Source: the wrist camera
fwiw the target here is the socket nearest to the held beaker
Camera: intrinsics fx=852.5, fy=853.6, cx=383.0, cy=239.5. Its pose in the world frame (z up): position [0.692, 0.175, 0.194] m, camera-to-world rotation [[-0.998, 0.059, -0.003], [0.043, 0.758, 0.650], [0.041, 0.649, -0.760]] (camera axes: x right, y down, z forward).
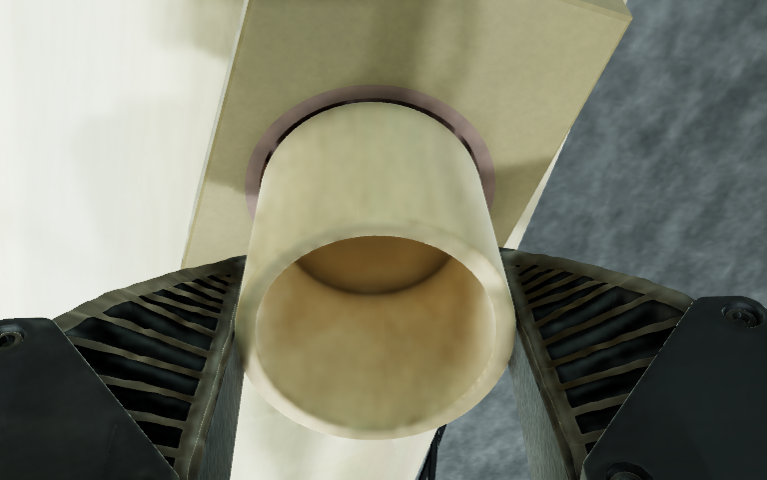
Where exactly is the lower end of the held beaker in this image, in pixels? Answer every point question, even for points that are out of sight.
(371, 204)
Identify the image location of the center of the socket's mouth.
(370, 194)
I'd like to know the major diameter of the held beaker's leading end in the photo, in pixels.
221 px
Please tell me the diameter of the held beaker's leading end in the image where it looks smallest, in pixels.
192 px
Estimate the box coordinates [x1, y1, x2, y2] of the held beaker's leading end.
[260, 101, 481, 293]
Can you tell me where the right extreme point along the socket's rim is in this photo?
(481, 189)
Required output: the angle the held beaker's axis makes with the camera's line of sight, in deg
29°
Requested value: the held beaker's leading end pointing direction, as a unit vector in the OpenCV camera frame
[-0.03, -0.53, 0.85]
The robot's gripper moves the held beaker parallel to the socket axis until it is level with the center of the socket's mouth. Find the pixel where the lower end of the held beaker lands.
(370, 192)
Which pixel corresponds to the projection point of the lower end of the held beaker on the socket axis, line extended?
(371, 206)
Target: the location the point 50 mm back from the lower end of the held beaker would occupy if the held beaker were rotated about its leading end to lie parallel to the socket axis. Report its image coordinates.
(378, 345)
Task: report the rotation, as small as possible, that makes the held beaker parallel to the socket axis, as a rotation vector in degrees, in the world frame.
[-9, 0, 0]
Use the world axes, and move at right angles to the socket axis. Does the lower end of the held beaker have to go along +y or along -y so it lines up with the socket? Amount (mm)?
+y, 0.7 mm
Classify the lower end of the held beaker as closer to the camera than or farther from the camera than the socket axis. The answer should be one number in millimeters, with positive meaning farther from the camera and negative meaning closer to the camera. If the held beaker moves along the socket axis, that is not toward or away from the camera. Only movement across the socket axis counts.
-0.7
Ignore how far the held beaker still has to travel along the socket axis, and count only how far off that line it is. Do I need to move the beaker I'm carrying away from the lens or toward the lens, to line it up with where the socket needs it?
I need to move it away from the lens.
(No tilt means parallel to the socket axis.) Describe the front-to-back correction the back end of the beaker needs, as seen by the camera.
Leaning away from the camera
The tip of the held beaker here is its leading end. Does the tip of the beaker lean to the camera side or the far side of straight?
It leans to the far side, by 9°.
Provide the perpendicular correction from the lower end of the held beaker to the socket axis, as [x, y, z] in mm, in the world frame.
[0.0, 0.7, 0.0]
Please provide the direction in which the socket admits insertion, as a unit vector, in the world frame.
[0.00, 0.00, -1.00]
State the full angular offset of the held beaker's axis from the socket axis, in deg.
9°
